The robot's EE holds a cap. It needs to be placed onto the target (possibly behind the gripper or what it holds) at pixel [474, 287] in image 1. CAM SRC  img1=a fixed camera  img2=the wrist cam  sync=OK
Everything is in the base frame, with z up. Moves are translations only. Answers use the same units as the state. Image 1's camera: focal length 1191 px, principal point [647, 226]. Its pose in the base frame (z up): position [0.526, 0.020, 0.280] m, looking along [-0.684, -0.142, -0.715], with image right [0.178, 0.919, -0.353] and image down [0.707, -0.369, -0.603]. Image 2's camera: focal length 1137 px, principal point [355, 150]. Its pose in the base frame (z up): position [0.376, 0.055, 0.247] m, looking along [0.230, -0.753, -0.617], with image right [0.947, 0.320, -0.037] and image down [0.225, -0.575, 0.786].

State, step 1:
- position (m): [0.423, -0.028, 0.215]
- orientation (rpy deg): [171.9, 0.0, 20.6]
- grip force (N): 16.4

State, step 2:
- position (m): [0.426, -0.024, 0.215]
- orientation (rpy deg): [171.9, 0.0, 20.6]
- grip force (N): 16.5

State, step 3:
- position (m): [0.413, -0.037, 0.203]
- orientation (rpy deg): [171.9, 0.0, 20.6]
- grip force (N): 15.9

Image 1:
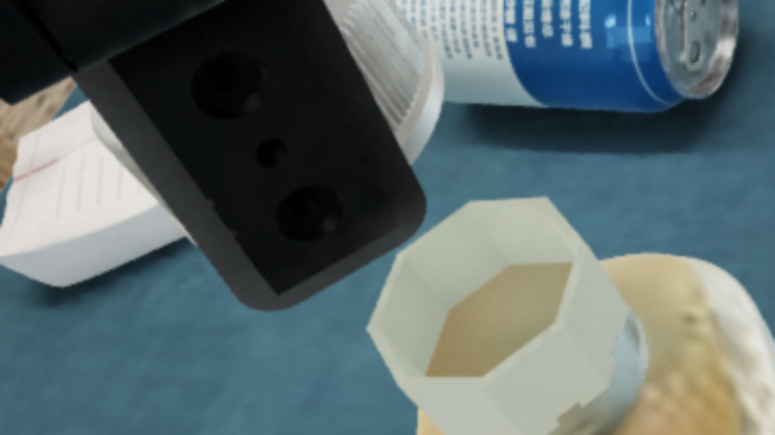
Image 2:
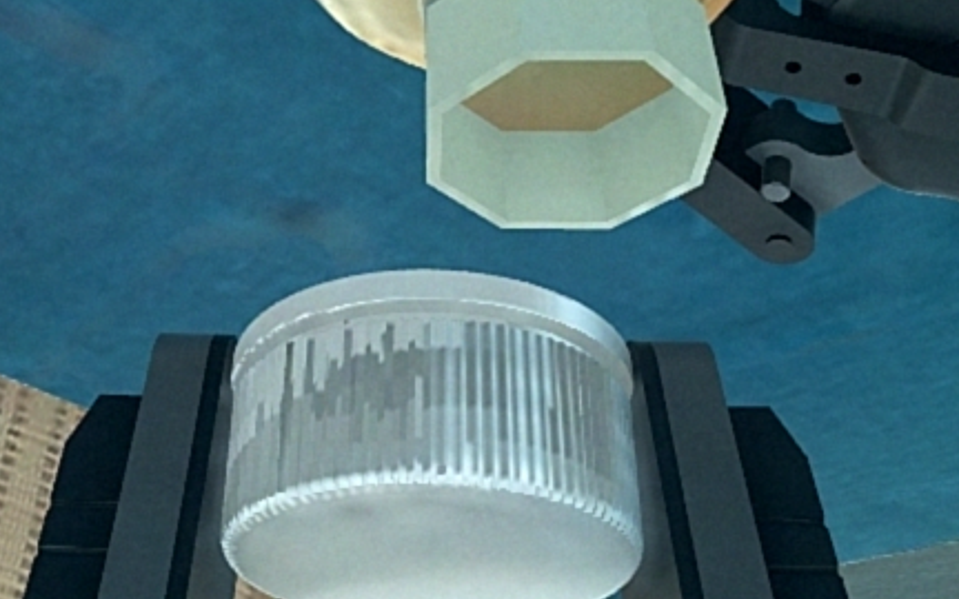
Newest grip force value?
15.9 N
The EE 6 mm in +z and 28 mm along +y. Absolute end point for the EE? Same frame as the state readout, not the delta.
[0.413, -0.009, 0.209]
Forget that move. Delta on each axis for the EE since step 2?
[-0.013, -0.013, -0.012]
